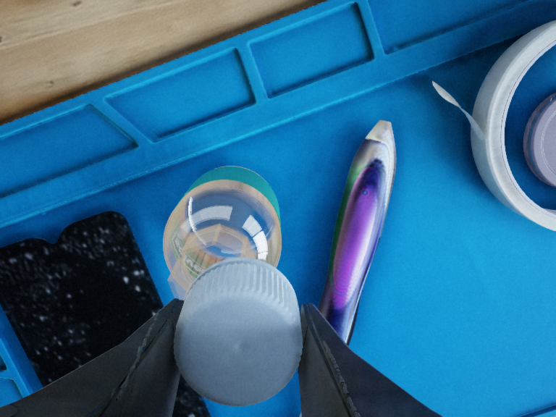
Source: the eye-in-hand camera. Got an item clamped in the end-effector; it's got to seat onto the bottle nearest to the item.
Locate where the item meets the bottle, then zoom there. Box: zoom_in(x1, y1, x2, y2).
zoom_in(100, 167, 350, 417)
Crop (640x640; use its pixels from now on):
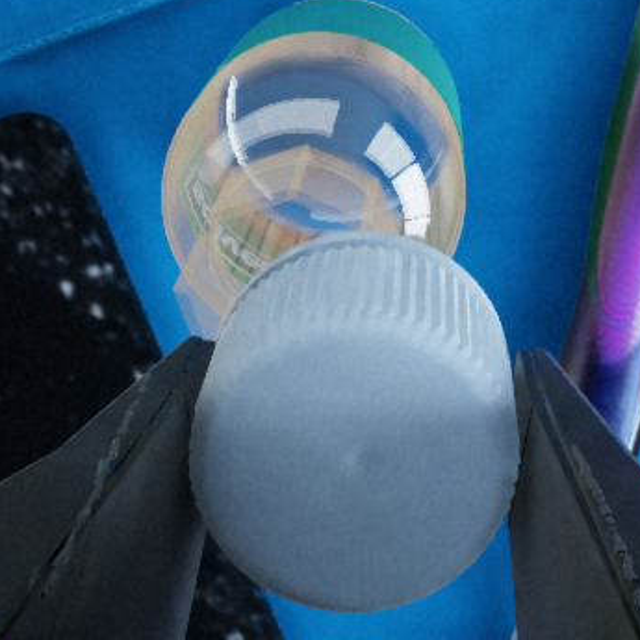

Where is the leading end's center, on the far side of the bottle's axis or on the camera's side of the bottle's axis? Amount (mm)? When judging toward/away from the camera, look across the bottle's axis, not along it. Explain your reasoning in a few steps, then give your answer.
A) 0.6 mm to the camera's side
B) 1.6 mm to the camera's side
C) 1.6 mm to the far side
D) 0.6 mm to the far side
Leading end at [363, 369], bottle at [286, 296]
Gap along the axis ≈ 12.9 mm
Pushed straight on, it lands at [368, 324]
Its miss has a component of 13.0 px away from the camera
Scale that way ≈ 7.98 px/mm
Offset = 13.0 / 7.98 = 1.6 mm
Final answer: C

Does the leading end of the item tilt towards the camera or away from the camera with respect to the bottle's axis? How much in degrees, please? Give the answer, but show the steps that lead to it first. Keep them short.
Leading end at [363, 369]
20 mm back along its center line: [354, 454]
If it were straight, that would be at [354, 454]
The difference has a component of 0.3 px towards the camera
At about 9.69 px/mm, that's 0.3 / 9.69 = 0.0 mm
Its rear end leans asin(0.0 / 20) = 0° that way
Final answer: 0°

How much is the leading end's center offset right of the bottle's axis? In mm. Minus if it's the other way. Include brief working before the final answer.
Leading end at [363, 369], bottle at [286, 296]
Gap along the axis ≈ 12.9 mm
Pushed straight on, it lands at [368, 324]
Its miss has a component of 86.1 px right
Scale that way ≈ 8.48 px/mm
Offset = 86.1 / 8.48 = 10.2 mm
Final answer: +10.2

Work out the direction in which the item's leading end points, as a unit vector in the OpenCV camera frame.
[-0.02, -0.22, 0.98]
